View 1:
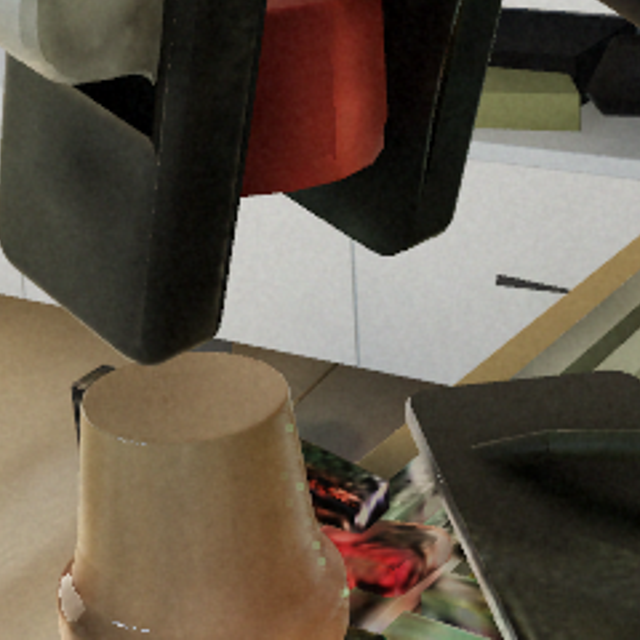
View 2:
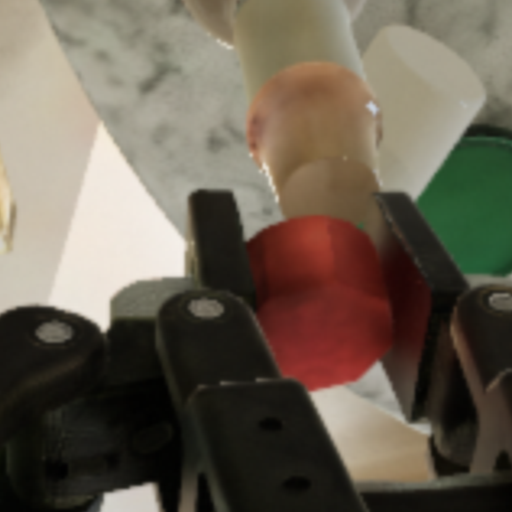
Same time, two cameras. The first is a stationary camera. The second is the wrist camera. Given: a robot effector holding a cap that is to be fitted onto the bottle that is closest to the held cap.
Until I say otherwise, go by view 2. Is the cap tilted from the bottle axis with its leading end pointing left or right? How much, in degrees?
0°
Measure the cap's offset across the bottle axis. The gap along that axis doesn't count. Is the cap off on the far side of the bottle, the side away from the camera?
No
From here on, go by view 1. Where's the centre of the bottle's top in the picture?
[184, 394]
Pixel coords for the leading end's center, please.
[240, 150]
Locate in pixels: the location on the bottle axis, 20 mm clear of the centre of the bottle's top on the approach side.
[166, 174]
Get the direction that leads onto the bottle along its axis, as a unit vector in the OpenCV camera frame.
[0.07, 0.96, 0.27]
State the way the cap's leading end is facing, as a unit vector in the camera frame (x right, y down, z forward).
[0.07, 0.96, 0.28]
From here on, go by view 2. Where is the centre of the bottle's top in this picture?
[330, 197]
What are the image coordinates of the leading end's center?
[304, 273]
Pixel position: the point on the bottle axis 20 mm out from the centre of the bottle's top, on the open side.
[347, 278]
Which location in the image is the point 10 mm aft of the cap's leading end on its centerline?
[312, 319]
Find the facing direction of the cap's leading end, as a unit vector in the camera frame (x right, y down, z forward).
[0.01, -0.55, 0.84]
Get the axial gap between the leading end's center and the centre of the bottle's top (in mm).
20.5 mm
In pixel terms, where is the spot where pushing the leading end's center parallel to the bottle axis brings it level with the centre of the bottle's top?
[290, 190]
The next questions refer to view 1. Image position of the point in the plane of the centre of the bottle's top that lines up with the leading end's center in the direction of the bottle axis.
[255, 369]
